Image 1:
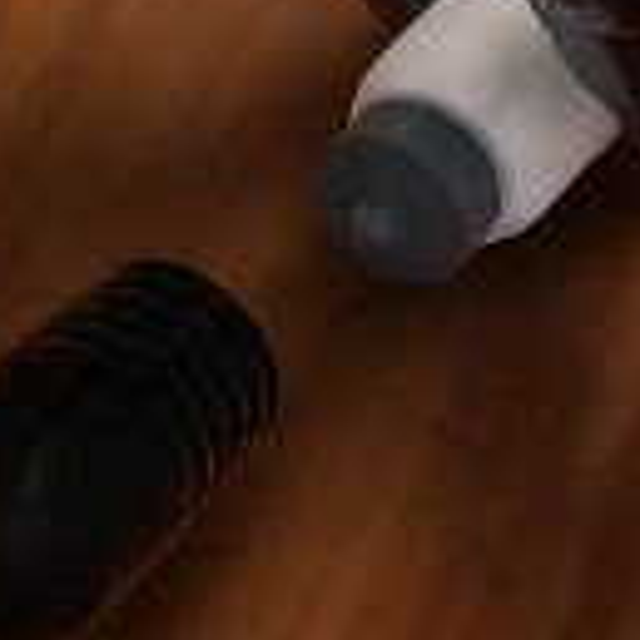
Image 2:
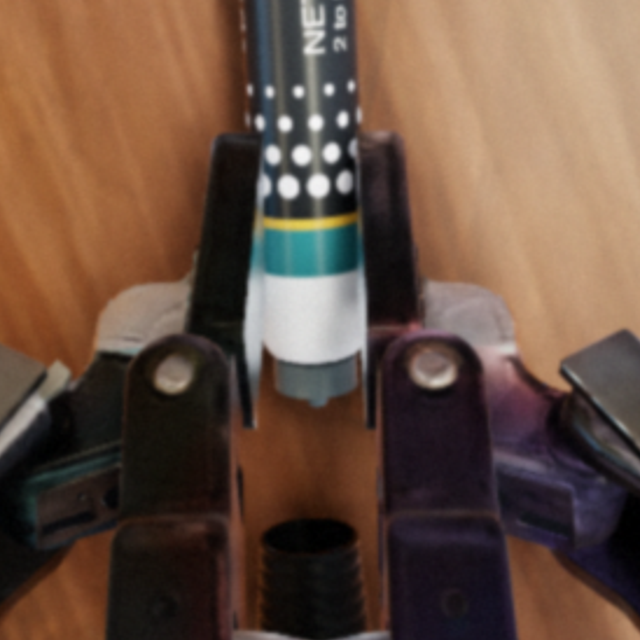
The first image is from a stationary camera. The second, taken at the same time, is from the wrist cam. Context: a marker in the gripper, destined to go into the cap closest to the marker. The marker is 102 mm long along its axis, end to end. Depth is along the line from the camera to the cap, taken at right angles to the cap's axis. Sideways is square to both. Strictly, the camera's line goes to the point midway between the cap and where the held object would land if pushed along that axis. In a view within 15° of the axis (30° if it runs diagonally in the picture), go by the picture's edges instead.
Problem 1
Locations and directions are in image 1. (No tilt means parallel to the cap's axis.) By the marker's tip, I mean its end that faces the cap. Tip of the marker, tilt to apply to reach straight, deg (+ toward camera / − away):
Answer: 5.0°
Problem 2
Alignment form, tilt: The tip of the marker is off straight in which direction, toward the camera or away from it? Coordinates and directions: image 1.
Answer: The tip is off straight by 5.0° away from the camera.
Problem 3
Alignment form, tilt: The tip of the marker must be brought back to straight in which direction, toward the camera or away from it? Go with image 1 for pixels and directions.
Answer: The tip must be brought back 5.0° toward the camera.
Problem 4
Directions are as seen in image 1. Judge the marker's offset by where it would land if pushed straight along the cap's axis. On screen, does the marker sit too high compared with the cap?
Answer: No
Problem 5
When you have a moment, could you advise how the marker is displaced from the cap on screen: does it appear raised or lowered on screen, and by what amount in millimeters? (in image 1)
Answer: Lowered, 2.5 mm
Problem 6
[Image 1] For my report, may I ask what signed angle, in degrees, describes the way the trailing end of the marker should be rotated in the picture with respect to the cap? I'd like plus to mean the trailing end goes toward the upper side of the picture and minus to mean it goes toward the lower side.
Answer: -2.6°
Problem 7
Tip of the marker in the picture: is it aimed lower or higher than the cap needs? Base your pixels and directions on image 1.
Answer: lower
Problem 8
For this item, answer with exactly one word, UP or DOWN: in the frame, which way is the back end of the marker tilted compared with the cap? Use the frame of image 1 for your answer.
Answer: UP
